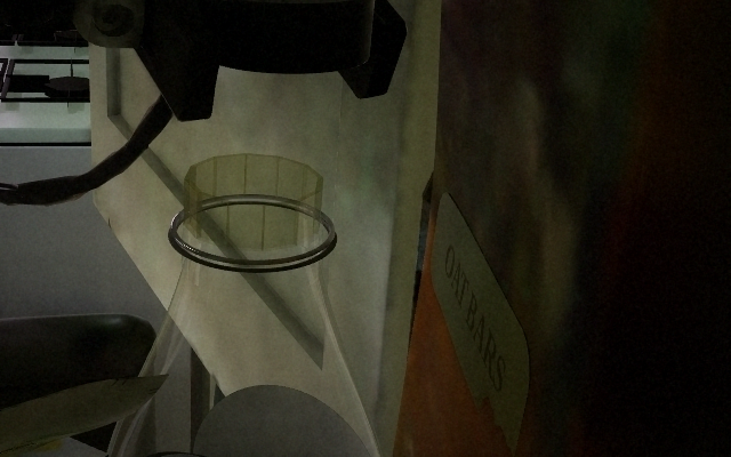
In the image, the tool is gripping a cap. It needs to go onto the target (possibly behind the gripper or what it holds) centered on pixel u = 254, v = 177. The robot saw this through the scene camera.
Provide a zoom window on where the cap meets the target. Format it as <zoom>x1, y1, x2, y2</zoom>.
<zoom>110, 0, 450, 340</zoom>
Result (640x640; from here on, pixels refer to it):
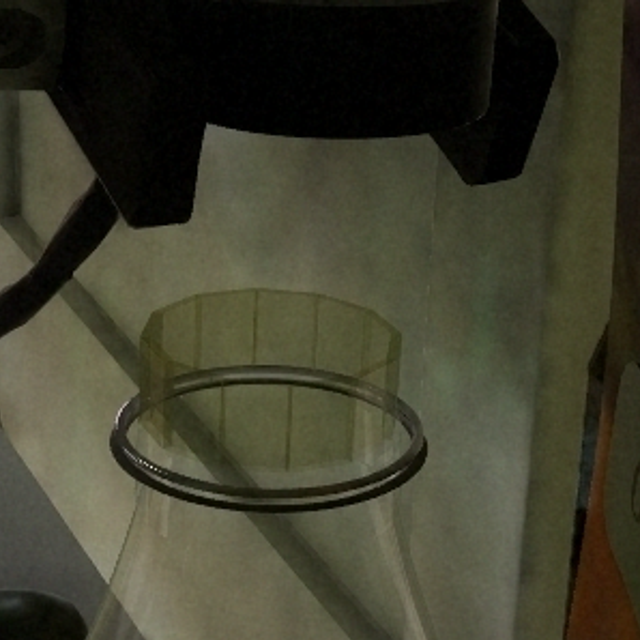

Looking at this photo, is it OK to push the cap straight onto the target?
No. Swing the cap's tail end 3° toward the viewer, pivoting on its lower end. Move the cap 6.2 mm to the left. Then slide it straight on.

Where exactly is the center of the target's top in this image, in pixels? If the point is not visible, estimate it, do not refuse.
(272, 333)

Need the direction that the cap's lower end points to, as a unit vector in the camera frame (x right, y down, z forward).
[-0.05, 0.93, 0.36]

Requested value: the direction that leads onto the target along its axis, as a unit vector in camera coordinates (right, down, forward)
[-0.07, 0.91, 0.42]

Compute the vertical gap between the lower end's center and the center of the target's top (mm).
30.2 mm

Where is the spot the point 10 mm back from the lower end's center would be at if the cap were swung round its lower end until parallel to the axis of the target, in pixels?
(334, 23)

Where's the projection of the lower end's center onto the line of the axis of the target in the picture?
(279, 102)

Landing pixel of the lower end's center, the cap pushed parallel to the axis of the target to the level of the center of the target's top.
(321, 335)
